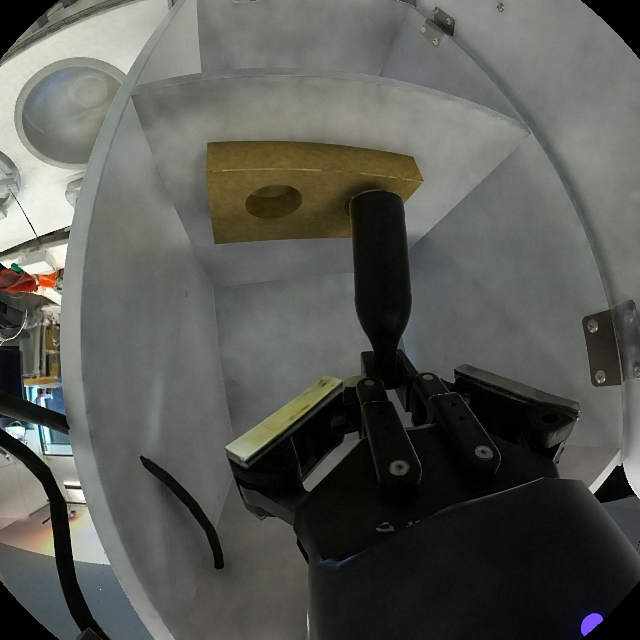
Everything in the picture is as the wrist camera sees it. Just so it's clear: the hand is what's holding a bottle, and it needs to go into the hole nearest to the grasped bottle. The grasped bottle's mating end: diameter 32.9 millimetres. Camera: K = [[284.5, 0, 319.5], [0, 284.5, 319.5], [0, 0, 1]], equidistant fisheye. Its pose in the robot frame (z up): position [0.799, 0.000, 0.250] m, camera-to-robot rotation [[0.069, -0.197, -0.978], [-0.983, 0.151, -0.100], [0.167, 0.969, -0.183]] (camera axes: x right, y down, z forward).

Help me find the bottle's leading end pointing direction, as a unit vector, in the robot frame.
[0.19, -0.11, -0.98]
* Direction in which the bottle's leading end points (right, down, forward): [-0.04, -1.00, 0.00]
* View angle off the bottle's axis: 66°
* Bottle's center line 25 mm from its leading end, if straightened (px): (386, 237)
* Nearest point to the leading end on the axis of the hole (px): (372, 217)
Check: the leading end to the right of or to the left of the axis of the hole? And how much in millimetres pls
Right, 5 mm
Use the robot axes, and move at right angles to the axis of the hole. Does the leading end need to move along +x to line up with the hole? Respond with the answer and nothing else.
No
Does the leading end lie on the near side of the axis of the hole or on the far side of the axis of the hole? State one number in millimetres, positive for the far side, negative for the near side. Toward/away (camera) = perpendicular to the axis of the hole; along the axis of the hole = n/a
-19
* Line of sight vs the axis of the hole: 59°
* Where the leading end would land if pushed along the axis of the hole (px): (371, 187)
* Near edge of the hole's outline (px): (364, 190)
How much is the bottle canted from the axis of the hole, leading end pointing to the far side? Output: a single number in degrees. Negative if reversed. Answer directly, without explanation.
-8
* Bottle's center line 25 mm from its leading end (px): (379, 240)
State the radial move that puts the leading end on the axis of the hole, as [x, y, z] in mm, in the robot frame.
[-19.7, -2.7, 0.0]
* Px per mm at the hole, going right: 1.5
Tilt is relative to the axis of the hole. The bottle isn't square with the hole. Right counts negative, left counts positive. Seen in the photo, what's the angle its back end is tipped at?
10°
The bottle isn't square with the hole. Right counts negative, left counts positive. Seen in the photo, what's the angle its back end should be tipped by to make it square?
-10°
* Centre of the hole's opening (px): (368, 204)
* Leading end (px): (375, 200)
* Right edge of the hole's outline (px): (394, 198)
